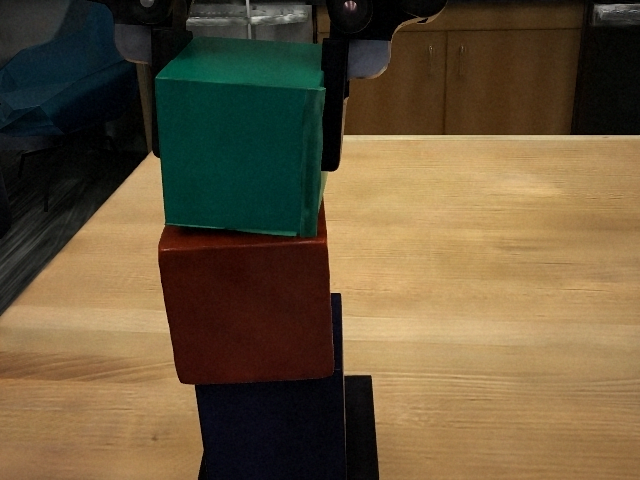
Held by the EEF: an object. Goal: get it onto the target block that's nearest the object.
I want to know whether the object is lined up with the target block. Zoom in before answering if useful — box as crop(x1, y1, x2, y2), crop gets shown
crop(100, 0, 470, 370)
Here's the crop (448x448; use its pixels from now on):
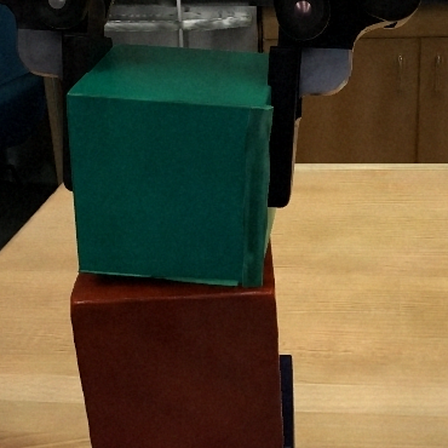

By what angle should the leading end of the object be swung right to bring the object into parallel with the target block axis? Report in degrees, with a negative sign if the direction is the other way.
4

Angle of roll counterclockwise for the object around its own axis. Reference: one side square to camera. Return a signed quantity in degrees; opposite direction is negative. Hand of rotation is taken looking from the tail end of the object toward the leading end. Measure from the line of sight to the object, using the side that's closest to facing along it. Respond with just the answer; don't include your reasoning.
-11

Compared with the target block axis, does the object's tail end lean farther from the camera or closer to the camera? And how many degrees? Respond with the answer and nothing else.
4° closer

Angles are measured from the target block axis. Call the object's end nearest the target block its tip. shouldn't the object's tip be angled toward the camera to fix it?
yes

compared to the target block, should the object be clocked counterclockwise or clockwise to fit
counterclockwise

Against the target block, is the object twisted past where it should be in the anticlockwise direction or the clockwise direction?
clockwise
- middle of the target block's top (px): [176, 252]
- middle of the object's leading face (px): [185, 240]
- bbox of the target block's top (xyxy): [65, 211, 276, 301]
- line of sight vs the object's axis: 63°
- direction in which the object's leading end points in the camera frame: [-0.03, 0.87, 0.50]
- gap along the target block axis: 2.8 mm
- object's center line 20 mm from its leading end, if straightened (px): [178, 168]
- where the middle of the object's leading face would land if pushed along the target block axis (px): [186, 250]
